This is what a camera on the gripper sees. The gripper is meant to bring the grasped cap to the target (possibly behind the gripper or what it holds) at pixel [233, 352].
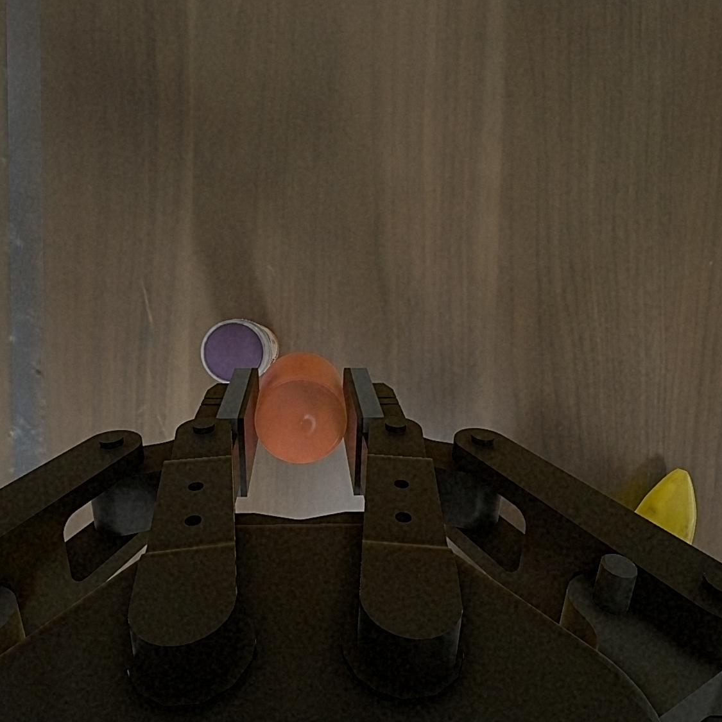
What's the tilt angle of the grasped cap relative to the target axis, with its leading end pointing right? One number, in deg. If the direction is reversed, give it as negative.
1
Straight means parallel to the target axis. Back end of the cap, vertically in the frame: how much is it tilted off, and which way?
15°, down
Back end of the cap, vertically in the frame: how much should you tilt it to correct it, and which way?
15°, up
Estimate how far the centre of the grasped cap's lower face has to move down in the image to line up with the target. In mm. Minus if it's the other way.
-12.3
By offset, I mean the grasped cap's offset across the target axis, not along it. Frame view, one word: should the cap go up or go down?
up
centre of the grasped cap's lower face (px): [301, 392]
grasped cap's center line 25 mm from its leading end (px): [300, 423]
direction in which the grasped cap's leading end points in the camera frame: [-0.04, -0.29, 0.96]
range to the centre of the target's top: 20.1 cm
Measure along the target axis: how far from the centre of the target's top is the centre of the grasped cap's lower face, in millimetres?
Can't tell exactly from nearly end-on: roughly 13 to 35 mm. A side view would help.
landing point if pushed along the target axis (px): [301, 384]
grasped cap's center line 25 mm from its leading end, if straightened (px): [301, 400]
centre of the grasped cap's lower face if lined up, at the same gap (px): [220, 354]
